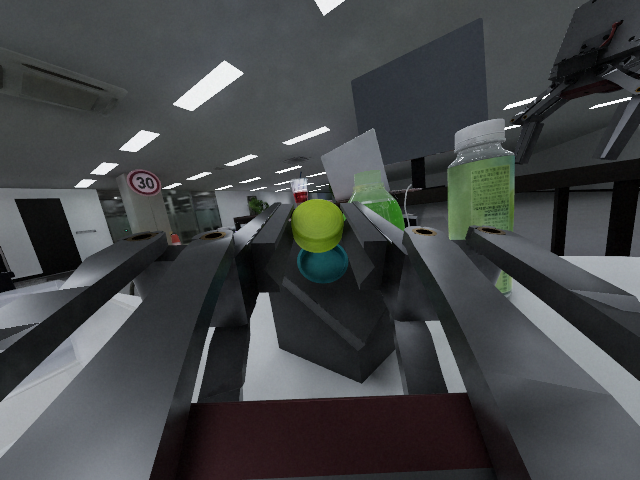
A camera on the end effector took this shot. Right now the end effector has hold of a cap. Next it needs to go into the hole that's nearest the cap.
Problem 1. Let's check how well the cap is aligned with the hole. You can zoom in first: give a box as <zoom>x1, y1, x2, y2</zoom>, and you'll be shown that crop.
<zoom>260, 190, 390, 320</zoom>
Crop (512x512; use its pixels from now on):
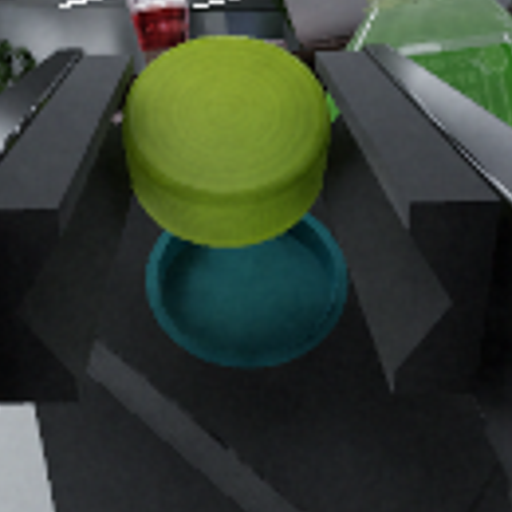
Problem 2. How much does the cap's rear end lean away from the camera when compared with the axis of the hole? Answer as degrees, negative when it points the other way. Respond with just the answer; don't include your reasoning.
-8
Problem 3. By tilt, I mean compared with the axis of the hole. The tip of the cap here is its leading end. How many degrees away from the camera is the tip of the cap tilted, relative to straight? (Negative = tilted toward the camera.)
8°
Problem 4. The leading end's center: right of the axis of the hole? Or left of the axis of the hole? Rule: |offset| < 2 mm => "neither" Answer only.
left
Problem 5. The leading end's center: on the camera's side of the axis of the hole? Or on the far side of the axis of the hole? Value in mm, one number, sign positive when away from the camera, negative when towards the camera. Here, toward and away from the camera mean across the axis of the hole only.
1.6
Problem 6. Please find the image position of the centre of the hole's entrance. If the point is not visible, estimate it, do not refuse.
(247, 274)
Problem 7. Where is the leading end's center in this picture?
(227, 159)
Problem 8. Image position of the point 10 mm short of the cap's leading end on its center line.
(226, 122)
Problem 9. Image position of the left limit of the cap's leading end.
(129, 158)
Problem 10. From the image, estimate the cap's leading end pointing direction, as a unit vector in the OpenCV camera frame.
[0.00, 0.50, 0.87]
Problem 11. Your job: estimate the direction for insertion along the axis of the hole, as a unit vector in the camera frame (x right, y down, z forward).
[-0.01, 0.61, 0.79]
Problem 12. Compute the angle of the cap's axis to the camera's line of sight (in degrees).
33 degrees
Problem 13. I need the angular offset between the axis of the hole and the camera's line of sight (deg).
32 degrees
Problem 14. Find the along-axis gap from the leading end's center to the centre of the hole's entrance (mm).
31.1 mm
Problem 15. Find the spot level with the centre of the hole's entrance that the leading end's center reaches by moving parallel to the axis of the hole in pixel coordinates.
(227, 266)
